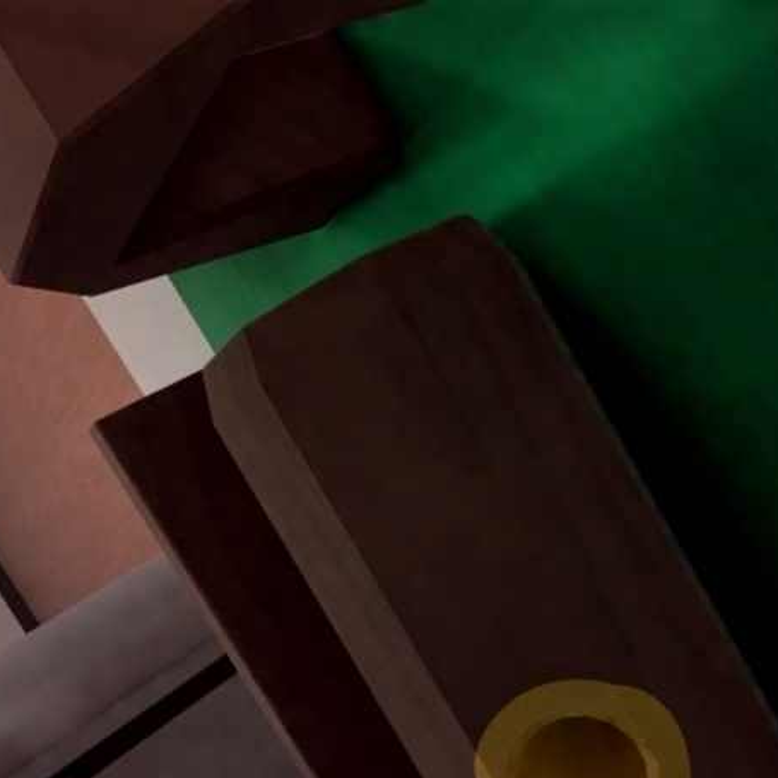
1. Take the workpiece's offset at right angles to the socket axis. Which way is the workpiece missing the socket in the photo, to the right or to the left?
It's missing it to the left.

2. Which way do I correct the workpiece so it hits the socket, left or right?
right

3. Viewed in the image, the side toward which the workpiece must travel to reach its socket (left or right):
Right

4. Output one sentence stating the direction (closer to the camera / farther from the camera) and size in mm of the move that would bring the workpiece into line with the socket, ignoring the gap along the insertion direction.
Move it 8.8 mm closer to the camera.
